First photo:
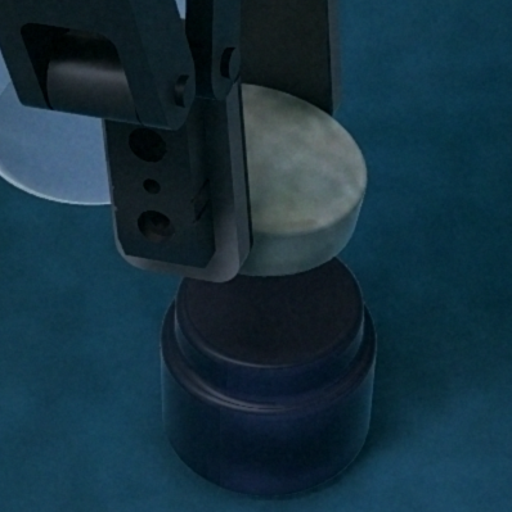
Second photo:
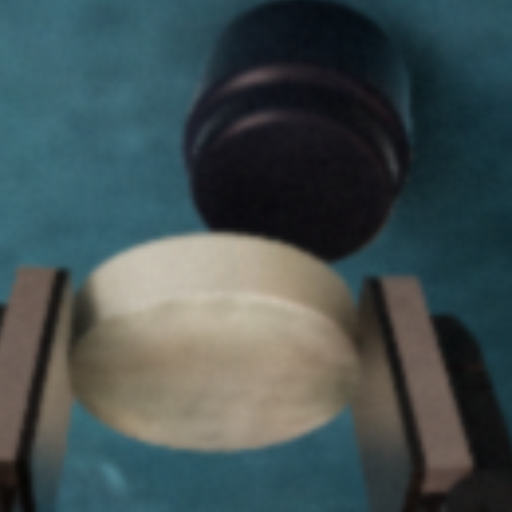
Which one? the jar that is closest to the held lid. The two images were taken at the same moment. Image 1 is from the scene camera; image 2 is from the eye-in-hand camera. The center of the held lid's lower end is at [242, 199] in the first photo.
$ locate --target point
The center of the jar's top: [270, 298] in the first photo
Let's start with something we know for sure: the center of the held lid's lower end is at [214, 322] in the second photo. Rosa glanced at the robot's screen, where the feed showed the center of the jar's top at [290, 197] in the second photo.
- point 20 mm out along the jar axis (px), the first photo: [272, 223]
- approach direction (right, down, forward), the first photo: [-0.05, 0.67, 0.74]
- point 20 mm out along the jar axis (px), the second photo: [278, 281]
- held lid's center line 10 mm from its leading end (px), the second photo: [214, 382]
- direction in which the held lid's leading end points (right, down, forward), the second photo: [-0.01, -0.61, 0.79]
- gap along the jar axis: 33 mm
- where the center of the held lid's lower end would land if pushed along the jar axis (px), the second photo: [243, 179]
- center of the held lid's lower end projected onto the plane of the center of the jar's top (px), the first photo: [240, 324]
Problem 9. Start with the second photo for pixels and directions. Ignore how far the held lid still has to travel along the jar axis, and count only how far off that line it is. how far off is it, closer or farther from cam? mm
closer, 2 mm
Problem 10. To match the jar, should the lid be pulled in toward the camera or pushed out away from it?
Pushed out
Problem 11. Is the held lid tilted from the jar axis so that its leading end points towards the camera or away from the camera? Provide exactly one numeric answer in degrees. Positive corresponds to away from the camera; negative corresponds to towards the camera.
-7
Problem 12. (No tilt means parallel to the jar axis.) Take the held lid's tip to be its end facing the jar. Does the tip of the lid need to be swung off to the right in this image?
Yes.
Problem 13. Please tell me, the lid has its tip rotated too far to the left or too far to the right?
Too far to the left.
